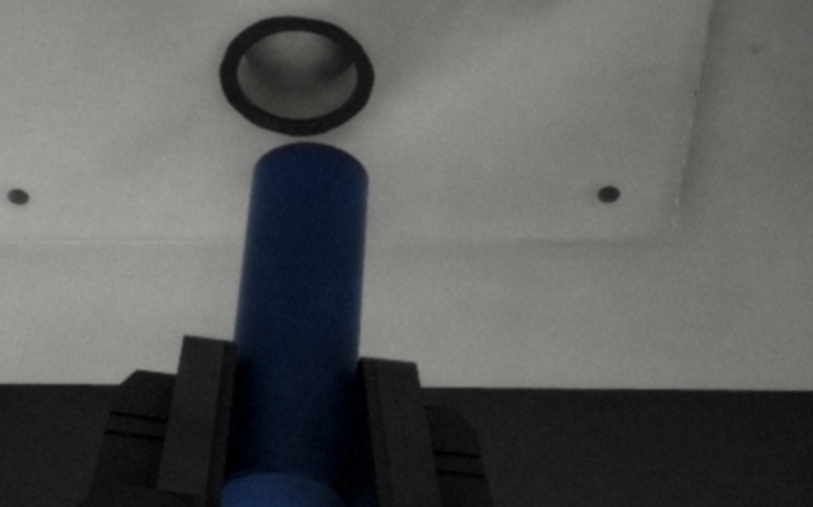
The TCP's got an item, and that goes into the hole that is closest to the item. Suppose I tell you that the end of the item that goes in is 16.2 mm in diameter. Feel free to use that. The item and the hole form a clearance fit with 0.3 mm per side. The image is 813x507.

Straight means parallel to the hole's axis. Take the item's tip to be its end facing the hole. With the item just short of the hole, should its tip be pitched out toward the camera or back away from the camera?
Back away from the camera
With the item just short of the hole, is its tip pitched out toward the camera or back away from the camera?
Out toward the camera
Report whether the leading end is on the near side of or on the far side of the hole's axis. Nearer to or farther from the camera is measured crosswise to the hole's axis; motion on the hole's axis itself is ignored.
far side
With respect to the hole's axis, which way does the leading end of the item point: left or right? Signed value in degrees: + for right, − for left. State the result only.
1
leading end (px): (310, 177)
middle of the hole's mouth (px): (297, 78)
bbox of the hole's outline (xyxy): [237, 32, 356, 123]
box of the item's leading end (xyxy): [252, 139, 369, 213]
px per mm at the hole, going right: 7.0
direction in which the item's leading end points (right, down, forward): [0.09, -0.79, 0.61]
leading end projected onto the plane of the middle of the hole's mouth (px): (314, 109)
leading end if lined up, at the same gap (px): (292, 145)
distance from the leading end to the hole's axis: 6.3 mm
